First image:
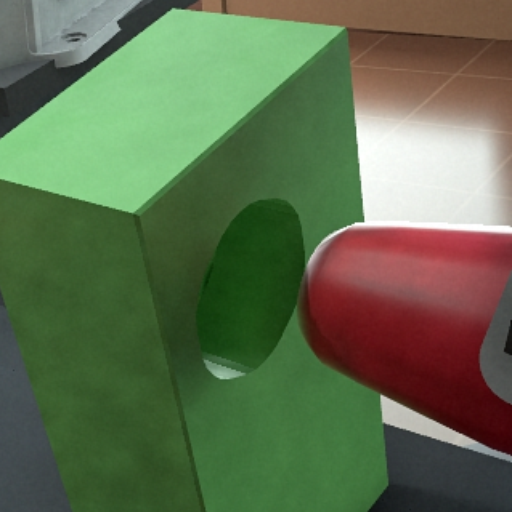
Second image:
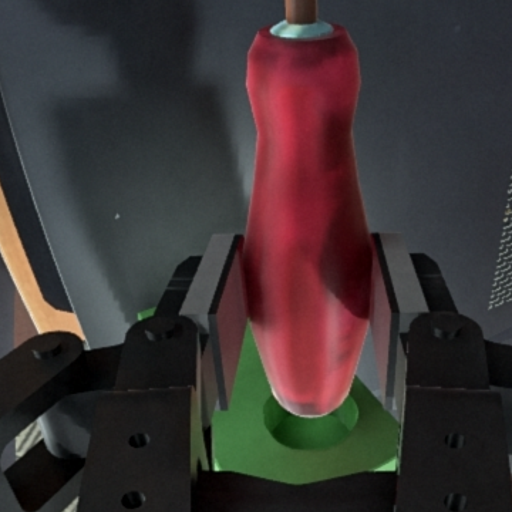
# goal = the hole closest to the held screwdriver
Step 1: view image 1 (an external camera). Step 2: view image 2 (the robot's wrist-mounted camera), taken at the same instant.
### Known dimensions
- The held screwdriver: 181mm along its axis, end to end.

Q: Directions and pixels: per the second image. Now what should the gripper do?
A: Shift the held screwdriver 0.0033 m away from the viewer. Then guide it straight in.
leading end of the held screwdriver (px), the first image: [320, 286]
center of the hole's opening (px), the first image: [253, 289]
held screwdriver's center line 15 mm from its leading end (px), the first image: [420, 312]
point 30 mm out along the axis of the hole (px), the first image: [445, 345]
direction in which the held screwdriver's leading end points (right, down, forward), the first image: [-0.71, -0.24, 0.67]
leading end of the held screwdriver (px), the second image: [311, 396]
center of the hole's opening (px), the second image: [309, 412]
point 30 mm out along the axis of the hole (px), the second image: [307, 339]
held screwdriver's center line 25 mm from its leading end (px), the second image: [309, 332]
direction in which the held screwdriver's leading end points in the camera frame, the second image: [0.03, 0.82, 0.57]
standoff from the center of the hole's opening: 0.0109 m
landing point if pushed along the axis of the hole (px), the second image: [311, 421]
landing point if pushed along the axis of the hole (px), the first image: [255, 268]
